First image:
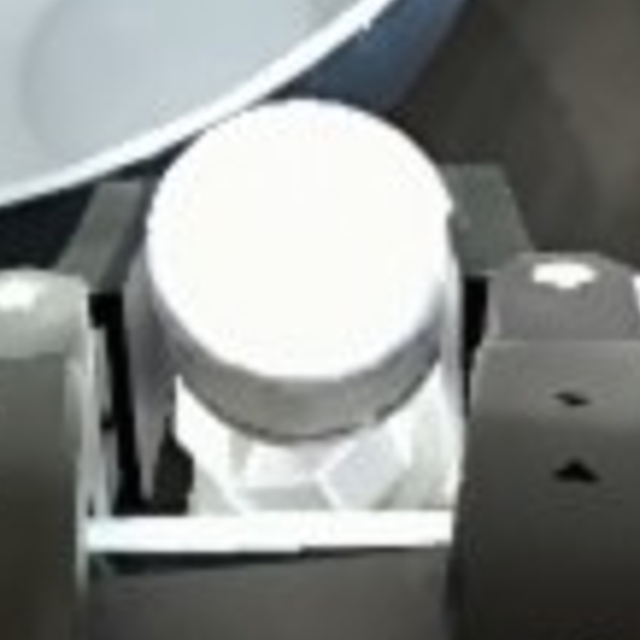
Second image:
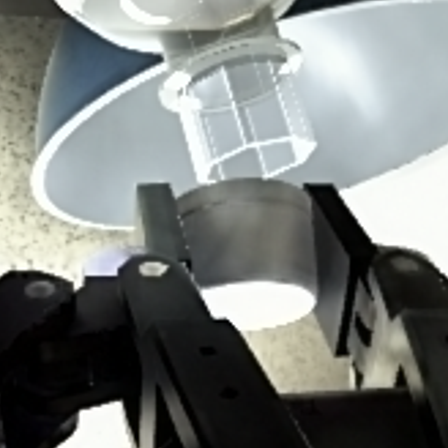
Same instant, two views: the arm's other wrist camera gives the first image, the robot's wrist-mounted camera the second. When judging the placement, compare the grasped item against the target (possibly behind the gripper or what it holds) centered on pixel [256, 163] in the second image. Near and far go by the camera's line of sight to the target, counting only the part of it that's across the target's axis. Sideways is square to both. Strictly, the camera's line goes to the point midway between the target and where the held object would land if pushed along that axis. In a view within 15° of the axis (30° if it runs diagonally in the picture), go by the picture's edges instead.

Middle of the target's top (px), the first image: [276, 385]
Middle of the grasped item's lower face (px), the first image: [305, 311]
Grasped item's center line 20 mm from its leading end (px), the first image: [298, 247]
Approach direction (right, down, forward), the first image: [0.21, 0.49, 0.84]
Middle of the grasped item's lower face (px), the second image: [238, 211]
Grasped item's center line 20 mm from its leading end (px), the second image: [245, 299]
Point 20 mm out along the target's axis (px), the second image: [281, 252]
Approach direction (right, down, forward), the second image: [-0.21, -0.93, 0.29]
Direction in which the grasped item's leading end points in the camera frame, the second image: [-0.01, -0.89, 0.45]
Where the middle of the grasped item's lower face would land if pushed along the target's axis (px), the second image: [228, 175]
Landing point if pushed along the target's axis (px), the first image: [322, 342]
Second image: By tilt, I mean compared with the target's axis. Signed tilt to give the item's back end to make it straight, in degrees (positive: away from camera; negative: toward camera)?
+12°
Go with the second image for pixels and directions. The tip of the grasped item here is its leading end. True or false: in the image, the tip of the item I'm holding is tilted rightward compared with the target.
True
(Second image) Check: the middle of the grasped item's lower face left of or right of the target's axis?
Left
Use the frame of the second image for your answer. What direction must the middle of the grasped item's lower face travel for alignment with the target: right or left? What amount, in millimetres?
Right, 6.6 mm
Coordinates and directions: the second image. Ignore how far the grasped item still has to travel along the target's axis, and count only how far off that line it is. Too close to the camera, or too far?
Too far.
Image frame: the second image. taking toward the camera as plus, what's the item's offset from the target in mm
-3.1 mm
